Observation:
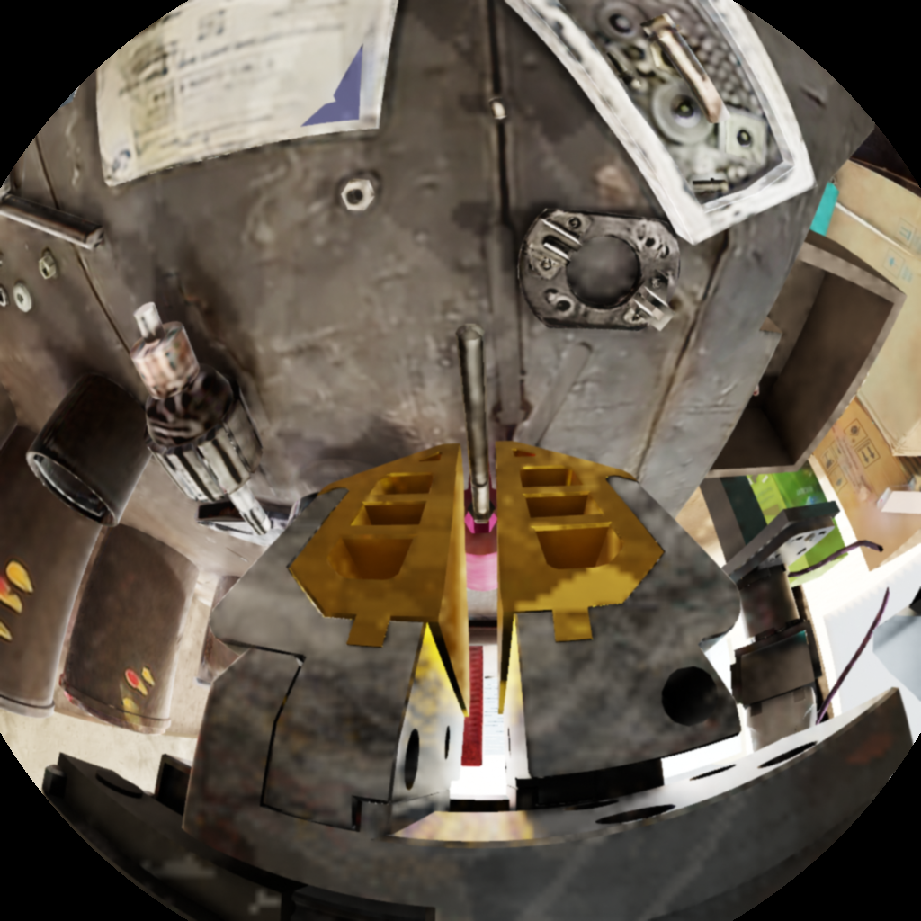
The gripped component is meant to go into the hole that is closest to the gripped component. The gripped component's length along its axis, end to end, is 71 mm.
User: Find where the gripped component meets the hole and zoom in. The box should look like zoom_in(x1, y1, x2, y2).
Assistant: zoom_in(440, 430, 550, 540)
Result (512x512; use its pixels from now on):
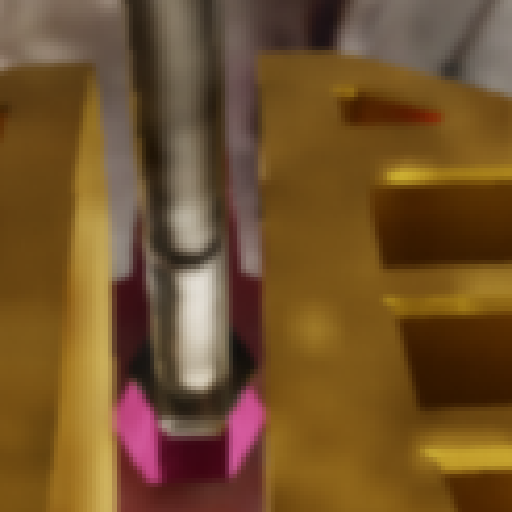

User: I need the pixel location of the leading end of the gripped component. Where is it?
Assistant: (194, 395)

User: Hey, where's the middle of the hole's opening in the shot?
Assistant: (188, 417)

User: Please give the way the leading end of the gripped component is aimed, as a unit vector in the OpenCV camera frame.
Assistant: [0.08, 0.56, 0.83]

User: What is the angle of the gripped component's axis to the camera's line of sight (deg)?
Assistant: 25

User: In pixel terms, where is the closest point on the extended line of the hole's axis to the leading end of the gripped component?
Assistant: (187, 398)

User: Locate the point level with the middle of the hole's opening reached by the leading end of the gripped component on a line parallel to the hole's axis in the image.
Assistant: (195, 413)

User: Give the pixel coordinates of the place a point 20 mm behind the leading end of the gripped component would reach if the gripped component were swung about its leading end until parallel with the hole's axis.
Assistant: (184, 223)

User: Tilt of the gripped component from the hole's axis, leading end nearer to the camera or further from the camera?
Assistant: Further

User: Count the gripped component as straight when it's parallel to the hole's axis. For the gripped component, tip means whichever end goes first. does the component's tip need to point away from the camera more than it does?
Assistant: no
